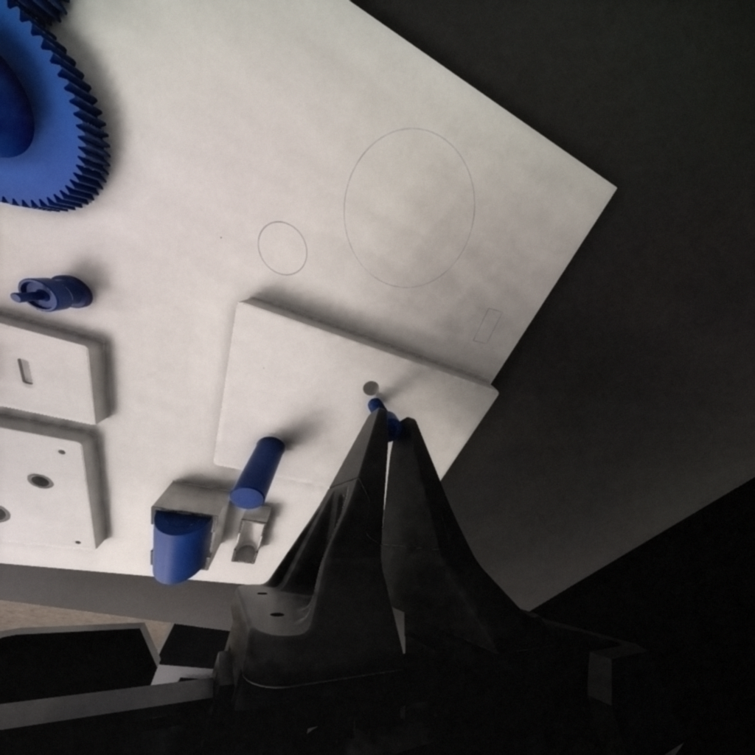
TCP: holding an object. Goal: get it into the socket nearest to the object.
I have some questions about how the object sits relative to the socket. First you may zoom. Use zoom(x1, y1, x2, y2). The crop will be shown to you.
zoom(330, 330, 430, 430)
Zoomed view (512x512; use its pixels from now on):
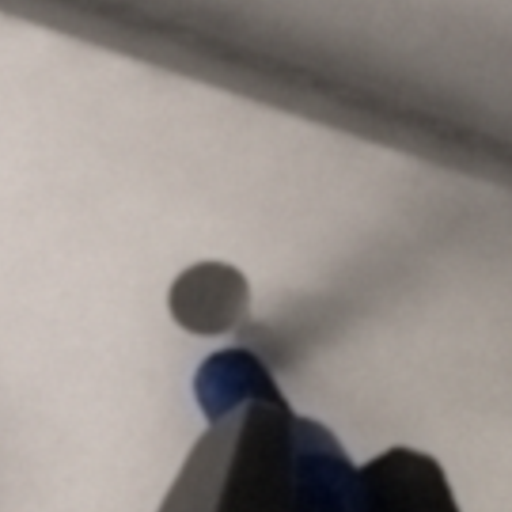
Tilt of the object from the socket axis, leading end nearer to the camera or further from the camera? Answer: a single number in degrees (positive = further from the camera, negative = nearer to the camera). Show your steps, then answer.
Leading end at [227, 378]
20 mm back along its center line: [279, 468]
If it were straight, that would be at [243, 489]
The difference has a component of 12.1 px nearer to the camera
At about 8.43 px/mm, that's 12.1 / 8.43 = 1.4 mm
Its tail end leans asin(1.4 / 20) = 4° that way, so its leading end points further from the camera
Final answer: 4
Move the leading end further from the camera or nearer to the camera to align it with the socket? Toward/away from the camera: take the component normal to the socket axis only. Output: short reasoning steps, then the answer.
Leading end at [227, 378], socket at [210, 299]
Gap along the axis ≈ 2.6 mm
Pushed straight in, it lands at [226, 366]
Its miss has a component of 68.3 px further from the camera
Scale that way ≈ 7.77 px/mm
Offset = 68.3 / 7.77 = 8.8 mm
Final answer: Nearer
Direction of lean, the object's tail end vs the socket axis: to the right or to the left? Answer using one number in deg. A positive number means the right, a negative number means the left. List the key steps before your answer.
Leading end at [227, 378]
20 mm back along its center line: [279, 468]
If it were straight, that would be at [243, 489]
The difference has a component of 38.3 px to the right
At about 10.36 px/mm, that's 38.3 / 10.36 = 3.7 mm
Its tail end leans asin(3.7 / 20) = 11° that way, so its leading end points to the left
Final answer: 11
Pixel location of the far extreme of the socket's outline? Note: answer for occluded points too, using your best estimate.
[215, 334]
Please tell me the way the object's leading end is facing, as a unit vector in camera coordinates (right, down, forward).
[-0.26, -0.33, 0.91]
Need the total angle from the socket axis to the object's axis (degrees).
11°
